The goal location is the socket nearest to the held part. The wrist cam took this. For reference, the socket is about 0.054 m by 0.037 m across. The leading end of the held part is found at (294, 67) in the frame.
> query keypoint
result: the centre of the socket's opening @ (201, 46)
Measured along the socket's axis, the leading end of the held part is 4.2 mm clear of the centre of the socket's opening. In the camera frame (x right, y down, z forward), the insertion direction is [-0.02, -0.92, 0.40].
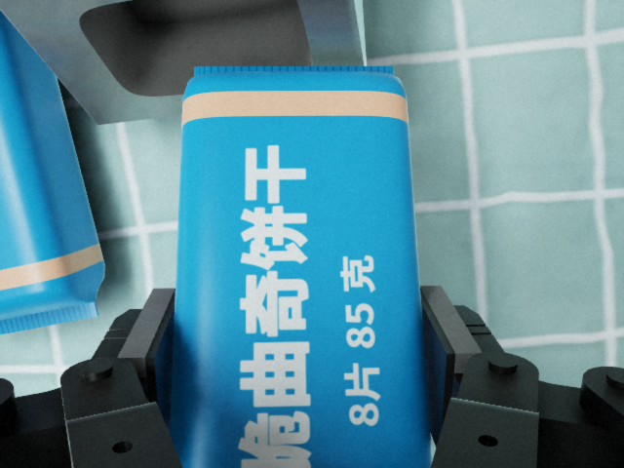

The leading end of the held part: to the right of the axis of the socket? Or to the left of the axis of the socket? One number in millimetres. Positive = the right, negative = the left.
24

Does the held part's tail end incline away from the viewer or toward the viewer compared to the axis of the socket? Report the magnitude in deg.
Away, 7°

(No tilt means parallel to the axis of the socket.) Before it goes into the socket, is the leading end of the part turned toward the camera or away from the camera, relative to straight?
toward

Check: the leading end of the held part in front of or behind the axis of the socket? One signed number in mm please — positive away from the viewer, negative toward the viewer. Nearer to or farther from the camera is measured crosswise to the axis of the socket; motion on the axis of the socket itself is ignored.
1

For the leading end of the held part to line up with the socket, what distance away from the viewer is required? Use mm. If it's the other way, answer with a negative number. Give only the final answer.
-1

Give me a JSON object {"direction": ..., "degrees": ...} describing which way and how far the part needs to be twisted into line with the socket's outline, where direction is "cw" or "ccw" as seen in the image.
{"direction": "ccw", "degrees": 11}

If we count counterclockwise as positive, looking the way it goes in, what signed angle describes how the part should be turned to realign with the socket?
11°

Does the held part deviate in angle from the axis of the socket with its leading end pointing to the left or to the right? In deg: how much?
Left, 1°
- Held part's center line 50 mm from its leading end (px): (297, 255)
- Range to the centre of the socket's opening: 17.8 cm
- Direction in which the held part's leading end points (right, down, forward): [-0.02, -0.96, 0.29]
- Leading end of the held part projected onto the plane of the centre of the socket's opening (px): (294, 53)
